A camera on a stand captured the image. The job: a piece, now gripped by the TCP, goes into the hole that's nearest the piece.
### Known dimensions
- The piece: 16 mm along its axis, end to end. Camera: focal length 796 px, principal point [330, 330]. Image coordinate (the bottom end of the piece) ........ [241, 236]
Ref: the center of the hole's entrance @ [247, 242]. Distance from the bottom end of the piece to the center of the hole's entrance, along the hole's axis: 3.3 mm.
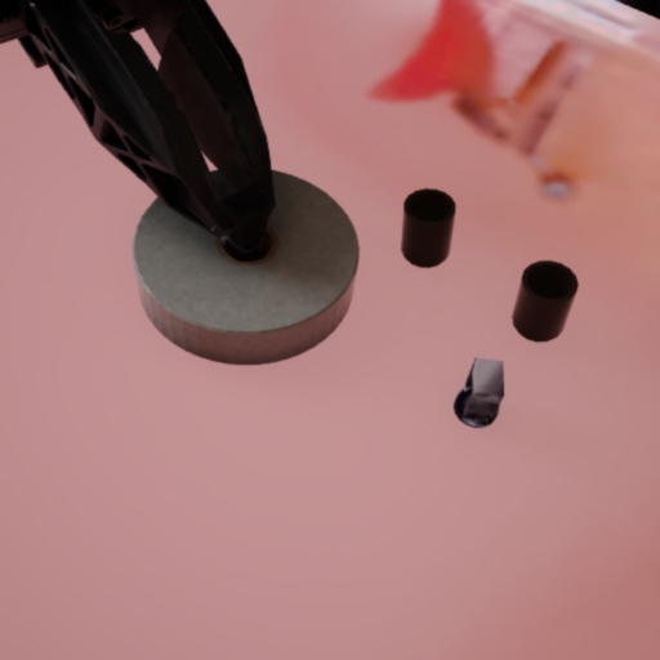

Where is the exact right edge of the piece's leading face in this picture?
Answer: [263, 237]
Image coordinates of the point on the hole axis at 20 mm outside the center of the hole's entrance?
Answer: [247, 188]
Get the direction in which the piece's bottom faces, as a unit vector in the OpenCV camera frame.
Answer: [-0.19, 0.46, 0.87]
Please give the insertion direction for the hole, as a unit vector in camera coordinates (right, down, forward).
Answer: [-0.08, 0.60, 0.80]
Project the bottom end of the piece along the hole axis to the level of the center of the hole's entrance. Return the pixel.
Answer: [241, 244]
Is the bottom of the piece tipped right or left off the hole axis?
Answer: Left
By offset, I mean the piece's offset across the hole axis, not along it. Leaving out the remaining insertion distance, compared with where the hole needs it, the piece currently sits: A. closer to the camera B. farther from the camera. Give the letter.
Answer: A
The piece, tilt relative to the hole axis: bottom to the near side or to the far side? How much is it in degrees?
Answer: Far side, 9 deg
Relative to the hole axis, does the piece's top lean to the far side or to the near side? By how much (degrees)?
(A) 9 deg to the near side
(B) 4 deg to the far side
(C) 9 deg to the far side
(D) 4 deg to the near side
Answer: A
